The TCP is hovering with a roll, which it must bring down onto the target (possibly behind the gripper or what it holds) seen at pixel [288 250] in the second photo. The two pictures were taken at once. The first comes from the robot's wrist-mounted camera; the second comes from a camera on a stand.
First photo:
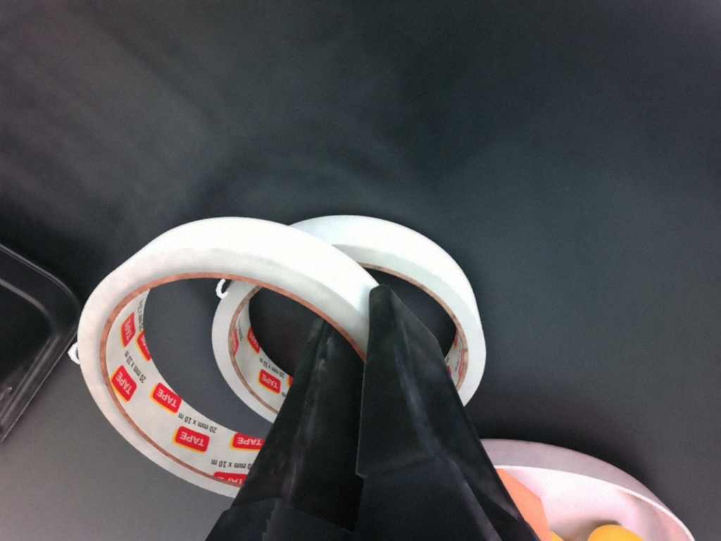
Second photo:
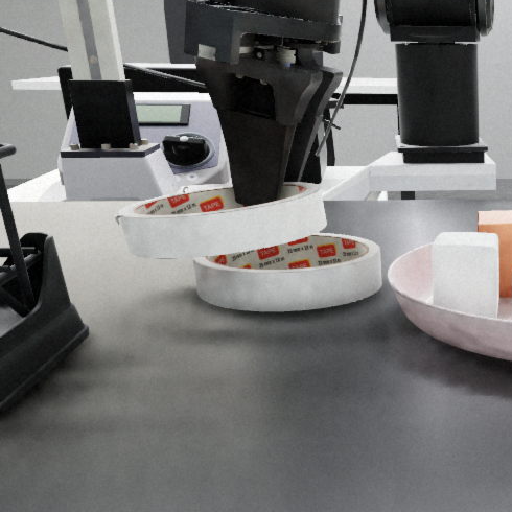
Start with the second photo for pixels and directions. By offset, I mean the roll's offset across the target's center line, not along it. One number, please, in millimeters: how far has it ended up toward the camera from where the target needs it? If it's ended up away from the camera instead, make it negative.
+5 mm

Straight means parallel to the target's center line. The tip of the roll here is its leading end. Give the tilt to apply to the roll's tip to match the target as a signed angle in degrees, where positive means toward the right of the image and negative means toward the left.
-6°

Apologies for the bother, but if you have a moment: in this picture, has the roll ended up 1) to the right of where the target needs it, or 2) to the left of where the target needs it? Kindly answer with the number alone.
2

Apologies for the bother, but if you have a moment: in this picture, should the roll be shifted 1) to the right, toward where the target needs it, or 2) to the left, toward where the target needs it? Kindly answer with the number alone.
1

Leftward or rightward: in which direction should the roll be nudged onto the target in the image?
Rightward
